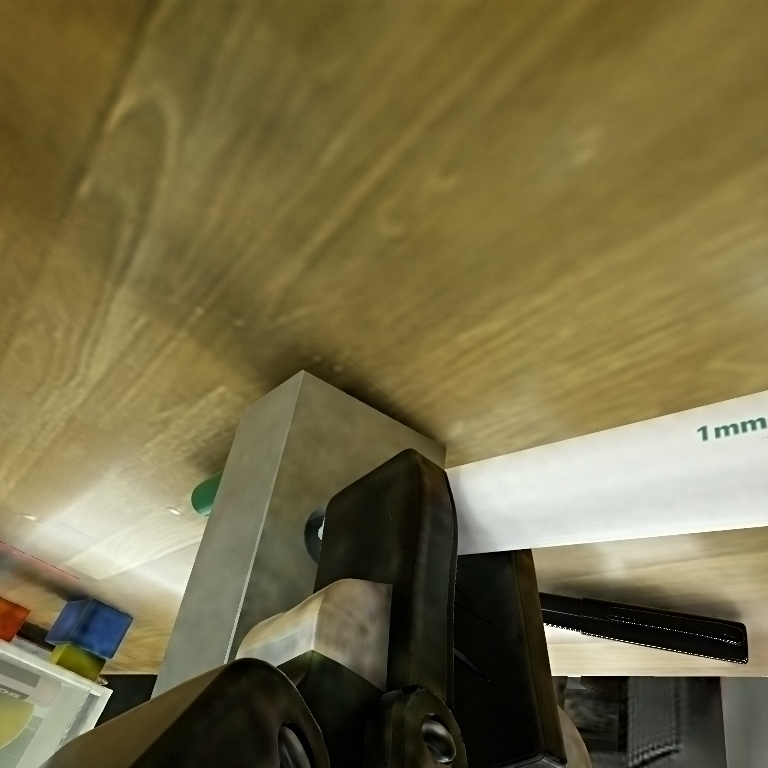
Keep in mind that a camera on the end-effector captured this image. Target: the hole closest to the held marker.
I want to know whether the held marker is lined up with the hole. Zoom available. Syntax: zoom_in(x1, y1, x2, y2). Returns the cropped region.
zoom_in(260, 470, 390, 600)
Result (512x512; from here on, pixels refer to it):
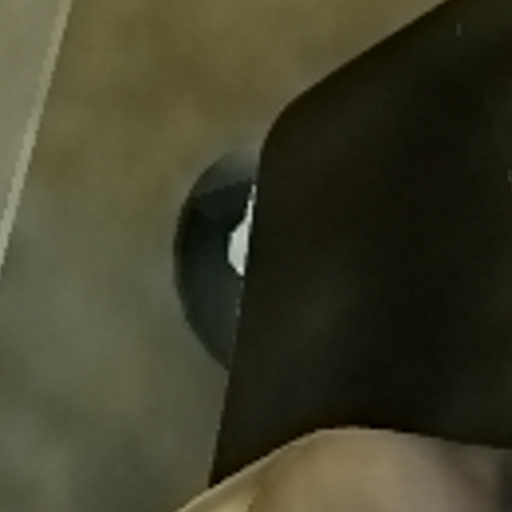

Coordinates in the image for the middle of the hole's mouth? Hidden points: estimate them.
(276, 263)

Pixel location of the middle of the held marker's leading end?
(241, 251)

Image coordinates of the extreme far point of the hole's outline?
(368, 236)

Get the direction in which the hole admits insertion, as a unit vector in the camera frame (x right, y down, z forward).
[-0.63, 0.34, 0.70]

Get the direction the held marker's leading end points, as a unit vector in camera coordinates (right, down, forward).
[-0.67, 0.28, 0.69]

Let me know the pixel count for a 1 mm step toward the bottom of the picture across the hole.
18.2

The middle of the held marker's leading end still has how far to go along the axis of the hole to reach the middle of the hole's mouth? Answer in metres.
0.0024 m

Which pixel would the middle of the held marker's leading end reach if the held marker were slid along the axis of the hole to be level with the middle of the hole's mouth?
(216, 258)

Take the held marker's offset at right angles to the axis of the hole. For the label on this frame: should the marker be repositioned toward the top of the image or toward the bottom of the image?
Bottom

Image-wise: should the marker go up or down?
Down

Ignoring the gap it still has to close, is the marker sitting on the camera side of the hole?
Yes

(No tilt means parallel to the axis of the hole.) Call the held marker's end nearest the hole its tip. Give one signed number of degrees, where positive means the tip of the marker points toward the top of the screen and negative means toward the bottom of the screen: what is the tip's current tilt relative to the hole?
4.0

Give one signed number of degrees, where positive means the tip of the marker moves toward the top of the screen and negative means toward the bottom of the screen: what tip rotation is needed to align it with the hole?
-4.0

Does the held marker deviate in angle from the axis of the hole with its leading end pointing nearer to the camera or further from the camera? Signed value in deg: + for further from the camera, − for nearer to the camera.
-1.8
